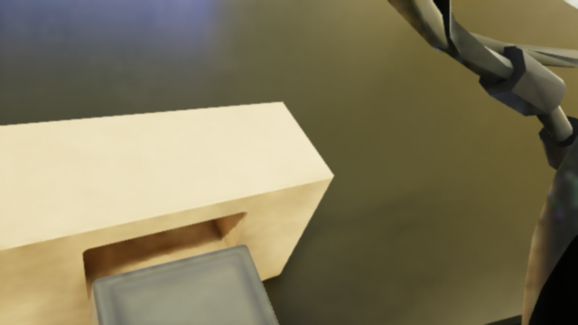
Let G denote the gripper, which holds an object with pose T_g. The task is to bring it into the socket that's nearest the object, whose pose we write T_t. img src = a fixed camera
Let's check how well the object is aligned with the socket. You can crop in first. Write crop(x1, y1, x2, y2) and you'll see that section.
crop(20, 55, 290, 325)
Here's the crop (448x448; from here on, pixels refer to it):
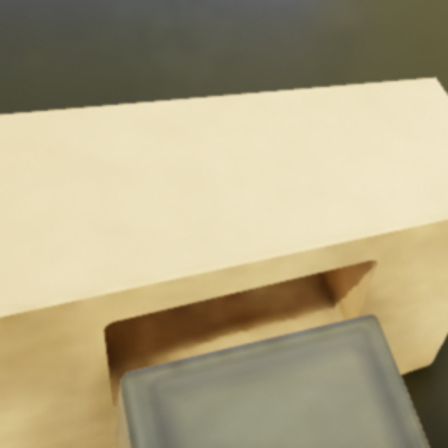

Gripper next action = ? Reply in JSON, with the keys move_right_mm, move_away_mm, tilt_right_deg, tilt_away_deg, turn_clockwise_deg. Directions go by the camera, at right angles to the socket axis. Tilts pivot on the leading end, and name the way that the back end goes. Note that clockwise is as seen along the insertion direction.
{"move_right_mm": 2.3, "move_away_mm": -6.5, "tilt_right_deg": 3, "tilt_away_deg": -6, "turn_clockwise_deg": -3}

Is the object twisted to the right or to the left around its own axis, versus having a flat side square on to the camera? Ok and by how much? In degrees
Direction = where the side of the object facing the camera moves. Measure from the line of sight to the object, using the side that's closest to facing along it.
right, 15°

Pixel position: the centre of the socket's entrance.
(248, 332)

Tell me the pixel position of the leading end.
(248, 368)

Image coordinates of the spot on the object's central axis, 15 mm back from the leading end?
(268, 437)

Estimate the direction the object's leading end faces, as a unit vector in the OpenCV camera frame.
[-0.40, -0.79, 0.47]

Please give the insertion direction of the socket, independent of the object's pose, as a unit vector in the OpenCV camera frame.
[-0.45, -0.71, 0.53]

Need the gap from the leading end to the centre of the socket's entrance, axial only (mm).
5 mm

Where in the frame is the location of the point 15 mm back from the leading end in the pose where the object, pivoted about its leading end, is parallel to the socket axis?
(271, 434)

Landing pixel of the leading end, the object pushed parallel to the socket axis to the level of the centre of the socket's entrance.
(242, 349)
